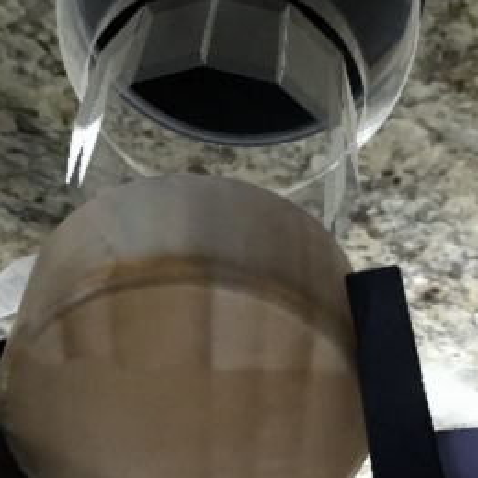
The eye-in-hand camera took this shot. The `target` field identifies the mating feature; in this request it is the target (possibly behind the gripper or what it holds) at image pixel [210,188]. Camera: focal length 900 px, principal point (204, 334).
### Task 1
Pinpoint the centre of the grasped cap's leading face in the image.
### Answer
(194, 320)
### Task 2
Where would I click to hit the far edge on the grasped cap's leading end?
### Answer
(176, 438)
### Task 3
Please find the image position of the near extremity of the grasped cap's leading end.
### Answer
(216, 172)
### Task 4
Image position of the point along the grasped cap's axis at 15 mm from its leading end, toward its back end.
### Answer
(188, 388)
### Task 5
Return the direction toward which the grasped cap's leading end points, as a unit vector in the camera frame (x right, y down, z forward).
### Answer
[0.04, -0.62, 0.78]
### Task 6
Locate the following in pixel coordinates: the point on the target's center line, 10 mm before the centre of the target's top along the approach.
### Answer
(203, 230)
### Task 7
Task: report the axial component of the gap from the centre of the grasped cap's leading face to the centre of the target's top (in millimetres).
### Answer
14.0
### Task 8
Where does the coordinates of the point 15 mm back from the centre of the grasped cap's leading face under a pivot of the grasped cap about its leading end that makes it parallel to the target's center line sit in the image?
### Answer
(182, 397)
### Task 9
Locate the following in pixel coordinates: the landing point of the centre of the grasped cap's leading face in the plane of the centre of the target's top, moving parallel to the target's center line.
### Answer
(203, 259)
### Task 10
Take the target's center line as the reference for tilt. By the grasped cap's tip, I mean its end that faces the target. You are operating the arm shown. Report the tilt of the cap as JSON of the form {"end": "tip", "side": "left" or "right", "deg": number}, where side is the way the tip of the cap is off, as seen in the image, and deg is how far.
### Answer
{"end": "tip", "side": "left", "deg": 2.4}
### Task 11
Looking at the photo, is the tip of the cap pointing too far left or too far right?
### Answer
It's pointing too far left.
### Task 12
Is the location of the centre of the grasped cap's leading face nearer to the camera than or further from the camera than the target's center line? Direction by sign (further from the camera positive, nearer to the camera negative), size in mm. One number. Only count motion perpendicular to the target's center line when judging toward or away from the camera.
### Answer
+13.9
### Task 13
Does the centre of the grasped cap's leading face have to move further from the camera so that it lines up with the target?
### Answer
no
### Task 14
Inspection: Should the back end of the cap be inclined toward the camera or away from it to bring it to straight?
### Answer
The back end should be inclined 7.2° away from the camera.
